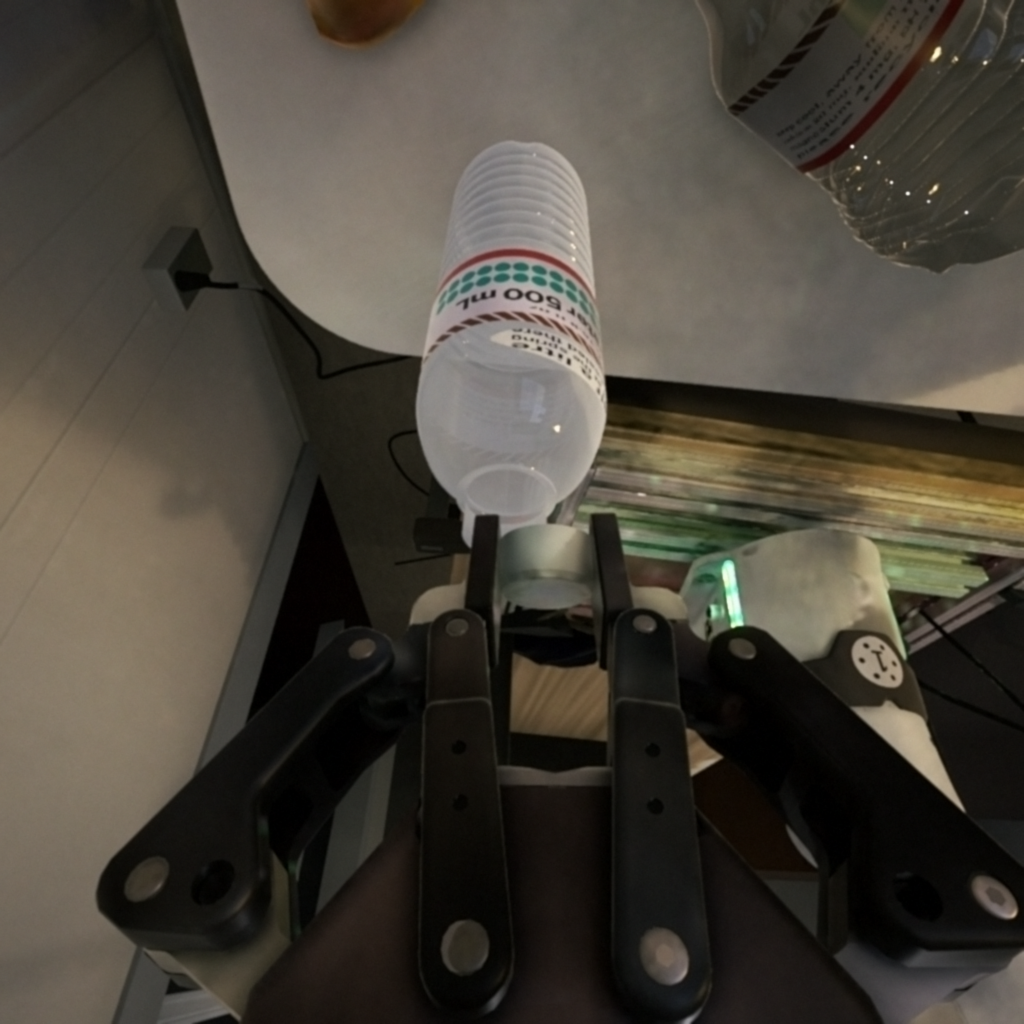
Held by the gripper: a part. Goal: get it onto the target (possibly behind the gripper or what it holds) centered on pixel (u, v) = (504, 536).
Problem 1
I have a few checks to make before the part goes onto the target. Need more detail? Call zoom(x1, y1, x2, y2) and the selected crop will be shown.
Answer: zoom(400, 370, 710, 680)
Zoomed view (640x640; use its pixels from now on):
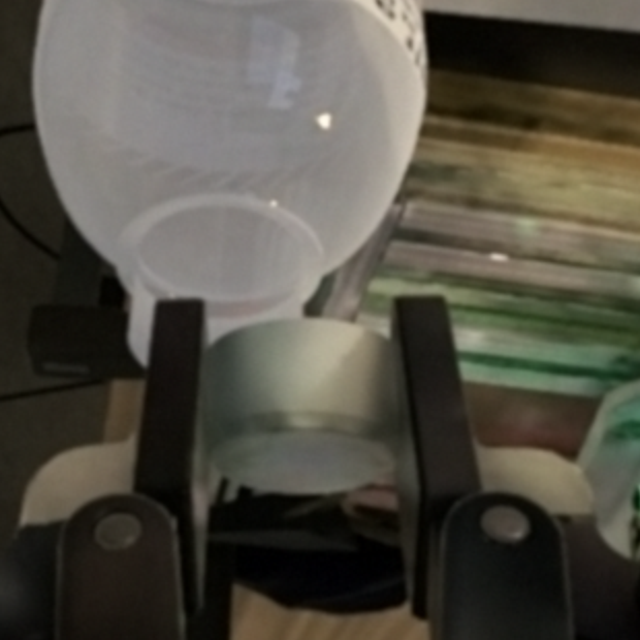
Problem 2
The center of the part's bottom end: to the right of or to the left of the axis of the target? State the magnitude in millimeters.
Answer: 12.1 mm right
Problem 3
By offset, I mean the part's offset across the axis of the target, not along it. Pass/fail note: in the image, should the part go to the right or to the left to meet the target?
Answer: To the left
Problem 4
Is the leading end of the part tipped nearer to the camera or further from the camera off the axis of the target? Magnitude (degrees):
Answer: 8° nearer
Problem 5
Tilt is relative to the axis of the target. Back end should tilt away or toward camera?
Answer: toward
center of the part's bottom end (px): x=303, y=364
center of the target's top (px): x=215, y=342
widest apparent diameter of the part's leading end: 200 px
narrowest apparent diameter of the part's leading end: 86 px
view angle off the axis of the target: 56°
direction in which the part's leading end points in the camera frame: [0.03, -0.88, 0.48]
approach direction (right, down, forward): [0.03, -0.80, 0.59]
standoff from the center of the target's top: 3.7 mm
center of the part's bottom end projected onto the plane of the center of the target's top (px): x=303, y=341
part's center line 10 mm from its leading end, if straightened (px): x=304, y=428
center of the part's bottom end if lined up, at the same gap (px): x=214, y=365
